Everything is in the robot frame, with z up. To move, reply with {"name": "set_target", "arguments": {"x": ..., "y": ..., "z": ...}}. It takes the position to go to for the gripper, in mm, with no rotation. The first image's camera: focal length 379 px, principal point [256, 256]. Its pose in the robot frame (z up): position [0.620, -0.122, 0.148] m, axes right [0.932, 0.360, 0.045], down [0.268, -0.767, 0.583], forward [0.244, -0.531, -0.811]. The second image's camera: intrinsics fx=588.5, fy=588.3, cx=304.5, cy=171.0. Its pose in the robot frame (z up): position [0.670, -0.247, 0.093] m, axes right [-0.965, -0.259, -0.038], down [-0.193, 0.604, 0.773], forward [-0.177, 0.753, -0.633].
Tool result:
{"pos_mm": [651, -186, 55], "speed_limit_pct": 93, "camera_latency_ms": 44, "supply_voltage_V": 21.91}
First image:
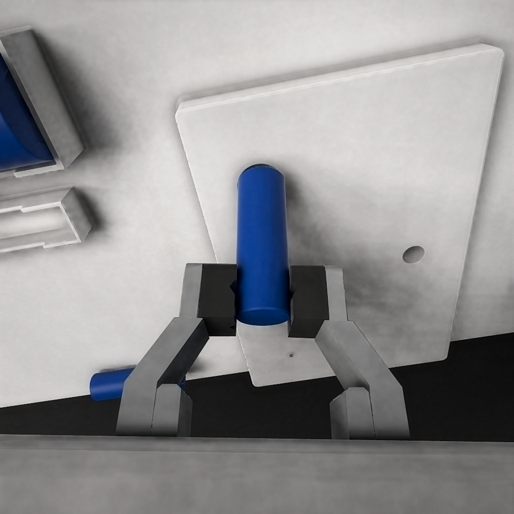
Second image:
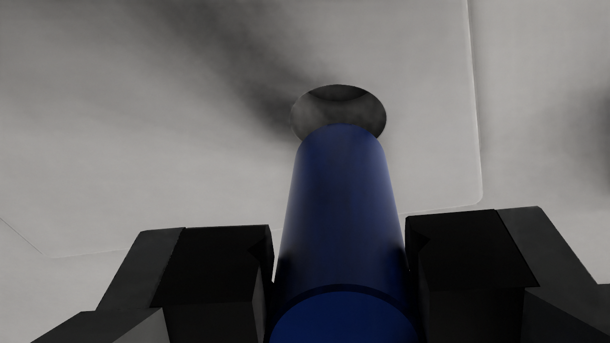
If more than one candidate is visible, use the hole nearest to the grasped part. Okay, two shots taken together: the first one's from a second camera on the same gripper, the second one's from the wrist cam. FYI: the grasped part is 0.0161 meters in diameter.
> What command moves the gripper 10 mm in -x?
{"name": "set_target", "arguments": {"x": 641, "y": -186, "z": 55}}
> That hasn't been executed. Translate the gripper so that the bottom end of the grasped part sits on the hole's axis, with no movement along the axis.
{"name": "set_target", "arguments": {"x": 653, "y": -190, "z": 55}}
